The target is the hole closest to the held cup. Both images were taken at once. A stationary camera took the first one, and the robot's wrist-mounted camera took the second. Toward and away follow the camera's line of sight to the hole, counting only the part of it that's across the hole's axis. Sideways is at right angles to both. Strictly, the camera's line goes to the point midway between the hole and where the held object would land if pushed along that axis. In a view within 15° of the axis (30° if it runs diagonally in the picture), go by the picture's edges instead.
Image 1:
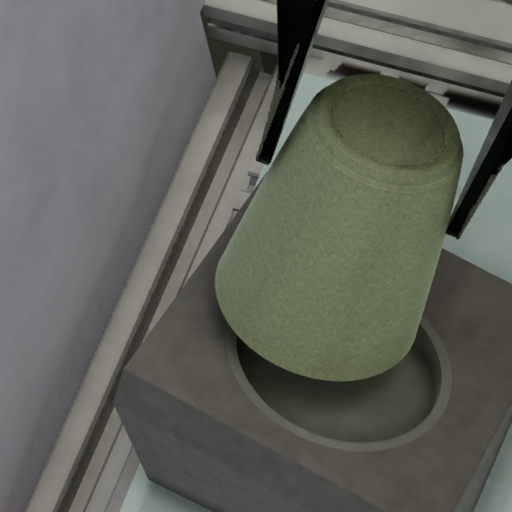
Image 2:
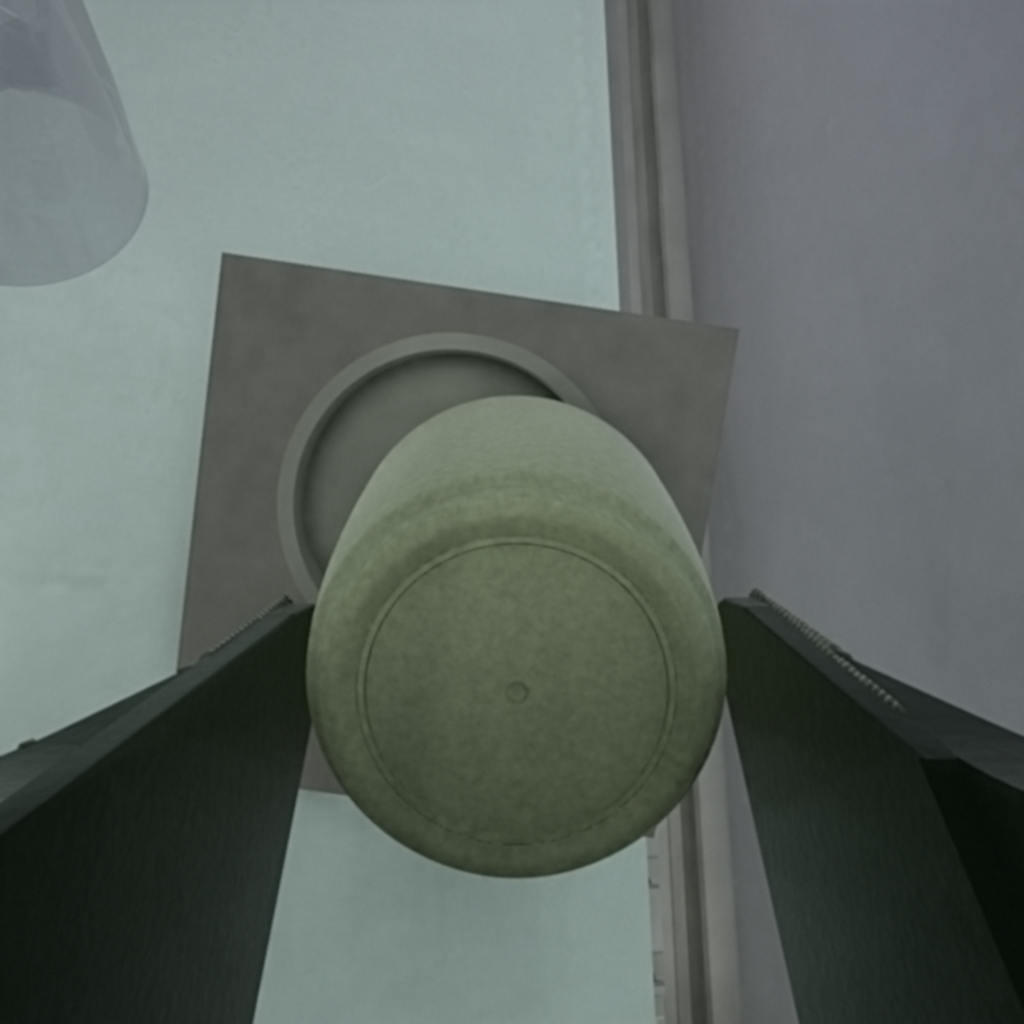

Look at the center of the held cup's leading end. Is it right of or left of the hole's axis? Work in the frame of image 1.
left

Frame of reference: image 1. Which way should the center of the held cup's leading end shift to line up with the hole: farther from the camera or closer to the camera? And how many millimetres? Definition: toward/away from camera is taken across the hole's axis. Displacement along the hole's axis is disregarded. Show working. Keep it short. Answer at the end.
Leading end at (316, 300), hole at (339, 356)
Gap along the axis ≈ 11.9 mm
Pushed straight in, it lands at (308, 319)
Its miss has a component of 22.0 px farther from the camera
Scale that way ≈ 1.87 px/mm
Offset = 22.0 / 1.87 = 11.8 mm
=> closer, 11.8 mm

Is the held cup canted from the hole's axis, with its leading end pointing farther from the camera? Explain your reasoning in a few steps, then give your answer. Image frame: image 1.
Leading end at (316, 300)
50 mm back along its center line: (352, 212)
If it were straight, that would be at (351, 214)
The difference has a component of 2.7 px farther from the camera
At about 1.86 px/mm, that's 2.7 / 1.86 = 1.5 mm
Its tail end leans asin(1.5 / 50) = 2° that way, so its leading end points closer to the camera
=> no
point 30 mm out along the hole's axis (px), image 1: (360, 307)
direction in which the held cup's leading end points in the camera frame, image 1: [-0.20, 0.64, 0.74]
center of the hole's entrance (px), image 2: (451, 509)
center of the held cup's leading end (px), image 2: (514, 562)
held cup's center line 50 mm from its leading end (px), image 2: (515, 610)
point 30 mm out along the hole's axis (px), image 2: (441, 521)
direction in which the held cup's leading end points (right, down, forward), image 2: [0.00, -0.12, 0.99]
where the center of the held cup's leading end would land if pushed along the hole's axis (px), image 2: (514, 555)

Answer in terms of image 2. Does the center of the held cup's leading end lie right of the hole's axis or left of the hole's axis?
right

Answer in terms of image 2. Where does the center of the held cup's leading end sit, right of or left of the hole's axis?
right

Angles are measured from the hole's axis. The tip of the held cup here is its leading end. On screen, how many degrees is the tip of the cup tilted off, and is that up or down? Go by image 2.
2°, up
